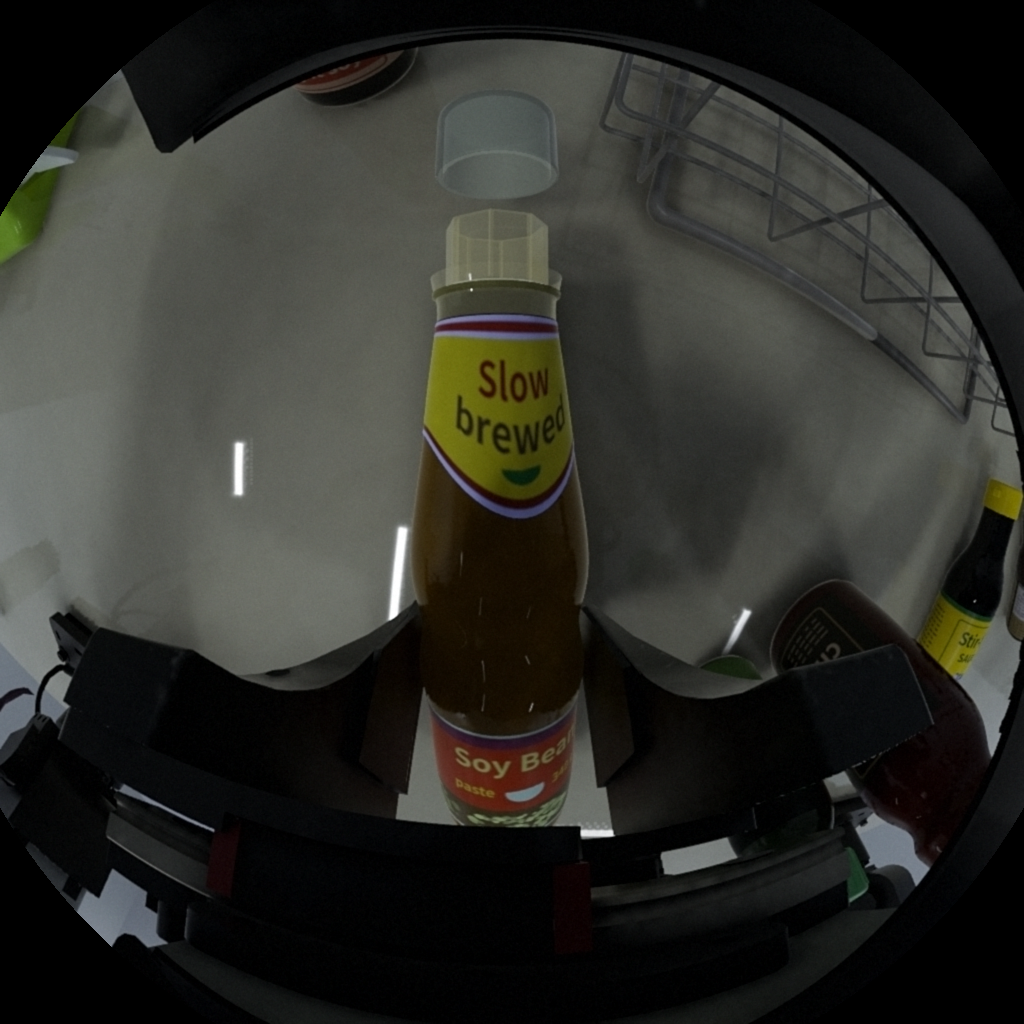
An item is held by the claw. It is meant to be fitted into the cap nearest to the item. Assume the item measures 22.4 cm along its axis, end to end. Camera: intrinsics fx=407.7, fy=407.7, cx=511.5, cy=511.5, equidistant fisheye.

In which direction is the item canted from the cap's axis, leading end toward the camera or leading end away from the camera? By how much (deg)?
Away, 1 deg
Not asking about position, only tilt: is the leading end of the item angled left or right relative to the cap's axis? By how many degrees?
Right, 1 deg
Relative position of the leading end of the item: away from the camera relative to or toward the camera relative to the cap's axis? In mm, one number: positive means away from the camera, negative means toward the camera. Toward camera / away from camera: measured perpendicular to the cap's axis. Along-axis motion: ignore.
2.9
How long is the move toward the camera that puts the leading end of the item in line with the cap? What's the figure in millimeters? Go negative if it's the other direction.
2.9
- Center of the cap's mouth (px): [496, 177]
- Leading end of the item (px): [496, 226]
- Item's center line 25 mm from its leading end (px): [496, 315]
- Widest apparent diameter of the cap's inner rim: 107 px
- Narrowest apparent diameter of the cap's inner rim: 44 px
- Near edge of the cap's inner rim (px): [496, 152]
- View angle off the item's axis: 69 deg
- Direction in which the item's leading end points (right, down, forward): [0.00, -0.94, -0.33]
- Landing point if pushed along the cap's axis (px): [496, 182]
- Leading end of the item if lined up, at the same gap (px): [497, 223]
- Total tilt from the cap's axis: 1 deg
